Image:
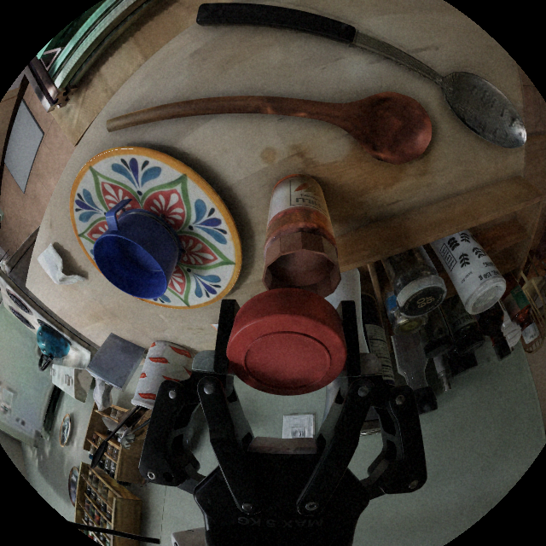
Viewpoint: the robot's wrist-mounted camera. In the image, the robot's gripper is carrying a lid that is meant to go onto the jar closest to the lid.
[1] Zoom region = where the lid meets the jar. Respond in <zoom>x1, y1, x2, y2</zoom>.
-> <zoom>150, 180, 380, 410</zoom>
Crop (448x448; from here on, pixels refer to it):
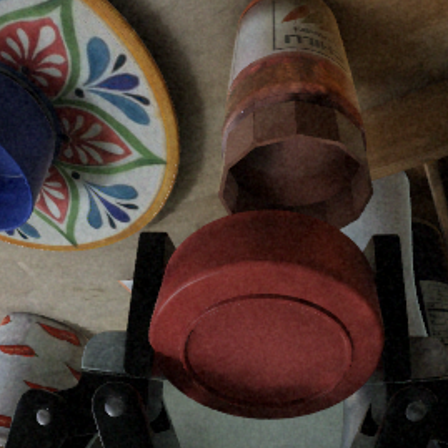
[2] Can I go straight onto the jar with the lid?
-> Not yet. Tilt the lid's rear end 20° to the far side, pivoting on its leading end. Shift the lid 0.0082 m right. Then push it straight on.
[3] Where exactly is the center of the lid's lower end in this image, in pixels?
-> (268, 302)
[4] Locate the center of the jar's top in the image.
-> (296, 195)
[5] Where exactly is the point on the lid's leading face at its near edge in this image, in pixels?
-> (265, 209)
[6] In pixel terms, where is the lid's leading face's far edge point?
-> (270, 369)
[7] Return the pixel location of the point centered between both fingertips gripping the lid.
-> (269, 234)
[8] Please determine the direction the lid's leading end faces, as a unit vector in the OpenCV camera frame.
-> [0.08, -0.43, 0.90]
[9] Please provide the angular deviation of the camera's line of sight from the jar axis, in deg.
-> 47°
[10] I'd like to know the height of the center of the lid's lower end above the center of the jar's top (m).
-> 0.0385 m
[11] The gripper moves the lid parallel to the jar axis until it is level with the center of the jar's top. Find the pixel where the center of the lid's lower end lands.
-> (270, 194)
